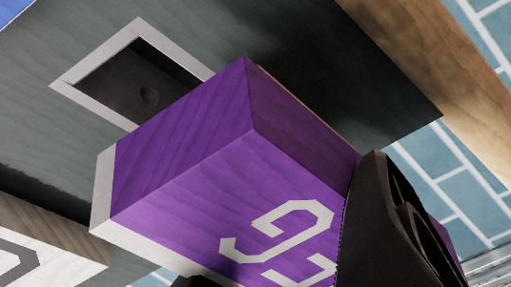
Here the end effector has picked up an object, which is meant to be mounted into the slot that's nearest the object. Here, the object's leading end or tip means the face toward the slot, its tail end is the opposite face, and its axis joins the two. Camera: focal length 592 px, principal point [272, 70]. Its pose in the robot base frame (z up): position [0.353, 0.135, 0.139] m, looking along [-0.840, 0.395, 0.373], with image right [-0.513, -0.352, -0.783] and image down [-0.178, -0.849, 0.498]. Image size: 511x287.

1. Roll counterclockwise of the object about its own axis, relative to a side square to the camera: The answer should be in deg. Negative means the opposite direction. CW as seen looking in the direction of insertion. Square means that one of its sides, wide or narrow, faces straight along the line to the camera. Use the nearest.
30
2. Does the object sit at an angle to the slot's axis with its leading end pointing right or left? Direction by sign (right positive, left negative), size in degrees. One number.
0
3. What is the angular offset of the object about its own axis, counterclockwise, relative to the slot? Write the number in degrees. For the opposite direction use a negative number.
-1
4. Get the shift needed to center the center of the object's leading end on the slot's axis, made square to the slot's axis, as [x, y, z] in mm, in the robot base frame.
[14.0, 5.7, 18.3]
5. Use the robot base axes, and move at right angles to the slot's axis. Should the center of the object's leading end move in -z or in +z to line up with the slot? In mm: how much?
+z, 18.3 mm
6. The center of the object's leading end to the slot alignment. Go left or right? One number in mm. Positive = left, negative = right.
23.7
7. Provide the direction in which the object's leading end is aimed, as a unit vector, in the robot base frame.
[-0.43, 0.90, 0.04]
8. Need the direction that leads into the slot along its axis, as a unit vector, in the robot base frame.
[-0.39, 0.92, 0.01]
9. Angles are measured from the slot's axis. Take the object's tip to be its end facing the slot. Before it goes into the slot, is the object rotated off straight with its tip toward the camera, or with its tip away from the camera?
It's rotated with its tip away from the camera.
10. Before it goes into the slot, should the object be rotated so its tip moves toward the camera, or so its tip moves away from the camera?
It should be rotated so its tip moves toward the camera.
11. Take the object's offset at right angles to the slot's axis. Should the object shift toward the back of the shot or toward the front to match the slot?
Toward the front
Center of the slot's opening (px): [176, 107]
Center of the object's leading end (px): [281, 124]
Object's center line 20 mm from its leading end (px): [295, 196]
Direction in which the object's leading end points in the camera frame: [-0.13, -0.67, 0.73]
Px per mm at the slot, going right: 4.3
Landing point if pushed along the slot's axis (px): [277, 99]
